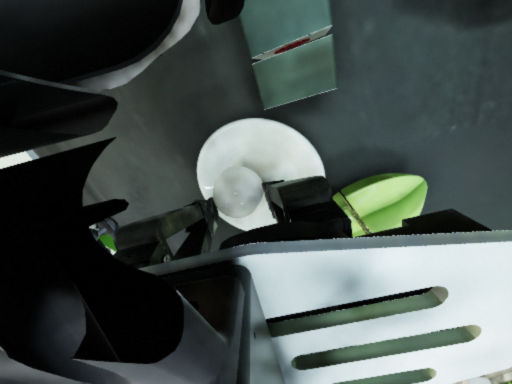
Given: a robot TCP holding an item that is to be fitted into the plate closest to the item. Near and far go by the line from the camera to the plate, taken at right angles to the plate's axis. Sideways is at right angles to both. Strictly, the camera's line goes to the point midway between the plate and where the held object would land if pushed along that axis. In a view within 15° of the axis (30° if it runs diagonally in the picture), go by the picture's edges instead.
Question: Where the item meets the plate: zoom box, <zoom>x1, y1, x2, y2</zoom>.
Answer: <zoom>90, 50, 370, 330</zoom>
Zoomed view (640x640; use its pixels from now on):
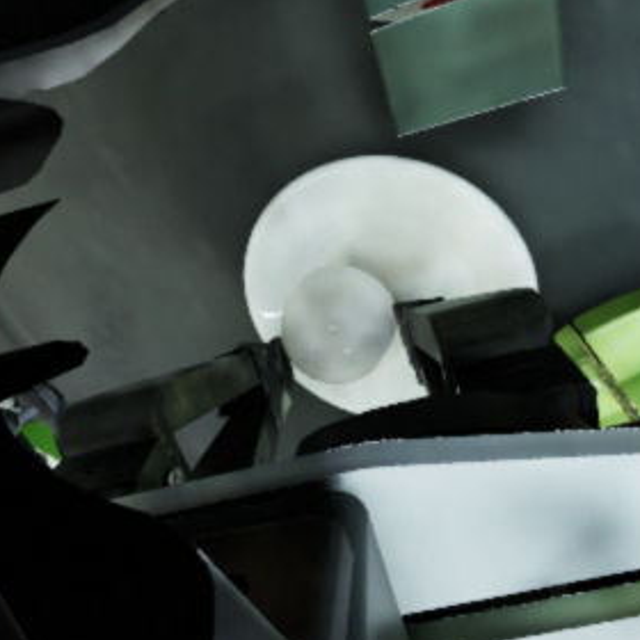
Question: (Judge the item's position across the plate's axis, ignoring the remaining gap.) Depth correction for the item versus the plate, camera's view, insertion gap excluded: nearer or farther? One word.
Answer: nearer
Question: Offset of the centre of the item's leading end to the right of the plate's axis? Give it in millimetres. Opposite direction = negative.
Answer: -11.1
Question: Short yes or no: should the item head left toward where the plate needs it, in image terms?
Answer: No
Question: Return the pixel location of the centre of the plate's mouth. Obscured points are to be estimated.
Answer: (381, 309)
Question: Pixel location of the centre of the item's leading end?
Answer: (343, 315)
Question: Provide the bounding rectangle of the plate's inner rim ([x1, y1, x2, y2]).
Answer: [255, 179, 518, 411]
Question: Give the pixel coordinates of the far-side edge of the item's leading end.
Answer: (325, 355)
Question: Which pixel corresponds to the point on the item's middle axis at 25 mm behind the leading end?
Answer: (323, 356)
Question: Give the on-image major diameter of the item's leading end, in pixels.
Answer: 111 px
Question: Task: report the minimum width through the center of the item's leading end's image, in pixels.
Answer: 92 px
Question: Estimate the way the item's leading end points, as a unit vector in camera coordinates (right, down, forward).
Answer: [0.16, -0.51, 0.84]
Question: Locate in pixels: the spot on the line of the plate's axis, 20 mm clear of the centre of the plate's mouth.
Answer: (368, 341)
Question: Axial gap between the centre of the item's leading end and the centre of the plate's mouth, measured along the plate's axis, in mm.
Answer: 1.5 mm
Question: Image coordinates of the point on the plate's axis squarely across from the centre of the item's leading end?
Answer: (380, 311)
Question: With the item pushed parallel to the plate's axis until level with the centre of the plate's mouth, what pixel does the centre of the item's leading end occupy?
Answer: (344, 312)
